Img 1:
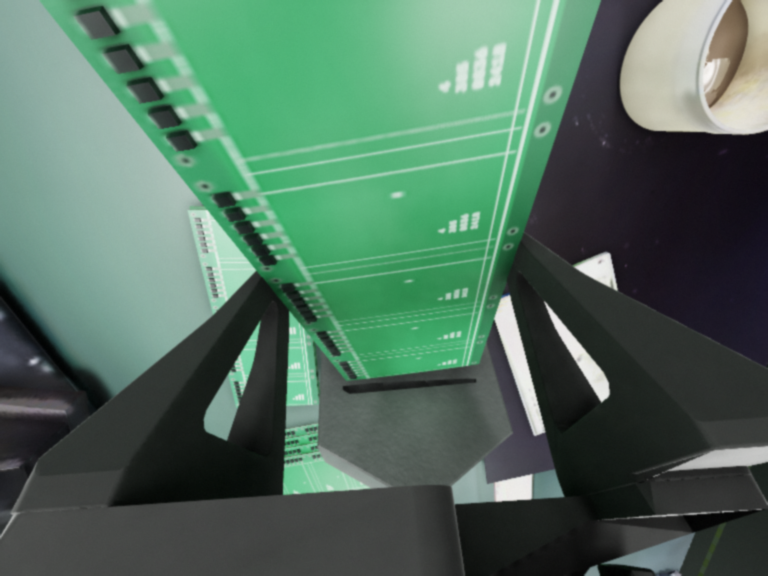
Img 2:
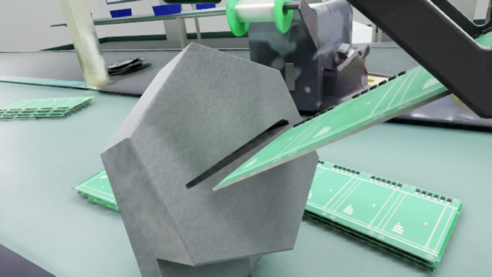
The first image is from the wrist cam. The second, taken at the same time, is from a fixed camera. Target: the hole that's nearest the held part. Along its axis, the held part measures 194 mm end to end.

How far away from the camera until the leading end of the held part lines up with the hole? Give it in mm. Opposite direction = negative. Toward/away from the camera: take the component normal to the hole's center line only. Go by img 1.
-4

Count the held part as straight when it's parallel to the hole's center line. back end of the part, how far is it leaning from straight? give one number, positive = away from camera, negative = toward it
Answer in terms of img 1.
-9°

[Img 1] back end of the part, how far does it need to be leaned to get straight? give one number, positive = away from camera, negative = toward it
+9°

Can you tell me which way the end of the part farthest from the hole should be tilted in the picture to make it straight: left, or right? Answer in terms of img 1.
Right

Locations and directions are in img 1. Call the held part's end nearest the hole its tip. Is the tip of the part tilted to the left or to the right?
The tip is tilted to the right.

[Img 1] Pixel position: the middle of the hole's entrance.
[410, 384]

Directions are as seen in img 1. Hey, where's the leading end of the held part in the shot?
[411, 371]

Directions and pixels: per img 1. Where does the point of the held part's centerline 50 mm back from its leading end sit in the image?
[405, 339]

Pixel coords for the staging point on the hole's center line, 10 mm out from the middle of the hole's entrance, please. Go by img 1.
[412, 377]

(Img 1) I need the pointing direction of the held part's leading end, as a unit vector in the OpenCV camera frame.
[0.13, 0.52, 0.84]

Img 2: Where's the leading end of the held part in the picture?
[259, 153]

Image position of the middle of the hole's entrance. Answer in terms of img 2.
[245, 149]

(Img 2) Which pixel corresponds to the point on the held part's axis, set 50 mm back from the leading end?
[343, 114]

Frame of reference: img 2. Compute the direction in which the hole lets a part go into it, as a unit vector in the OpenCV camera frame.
[-0.62, 0.20, 0.76]

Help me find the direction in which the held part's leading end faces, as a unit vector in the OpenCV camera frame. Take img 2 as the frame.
[-0.68, 0.36, 0.64]

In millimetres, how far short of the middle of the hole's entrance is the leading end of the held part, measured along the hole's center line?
10 mm

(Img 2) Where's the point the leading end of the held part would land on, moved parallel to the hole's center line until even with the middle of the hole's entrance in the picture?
[248, 156]

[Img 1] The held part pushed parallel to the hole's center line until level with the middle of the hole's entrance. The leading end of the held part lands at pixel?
[410, 378]

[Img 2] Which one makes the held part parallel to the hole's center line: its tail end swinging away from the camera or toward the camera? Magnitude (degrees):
toward, 9 degrees

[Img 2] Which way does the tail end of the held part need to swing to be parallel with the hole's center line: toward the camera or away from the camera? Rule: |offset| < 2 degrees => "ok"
toward

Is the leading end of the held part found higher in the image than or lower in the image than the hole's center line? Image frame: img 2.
lower

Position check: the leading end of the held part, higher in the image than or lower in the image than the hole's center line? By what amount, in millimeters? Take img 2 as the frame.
lower, 4 mm
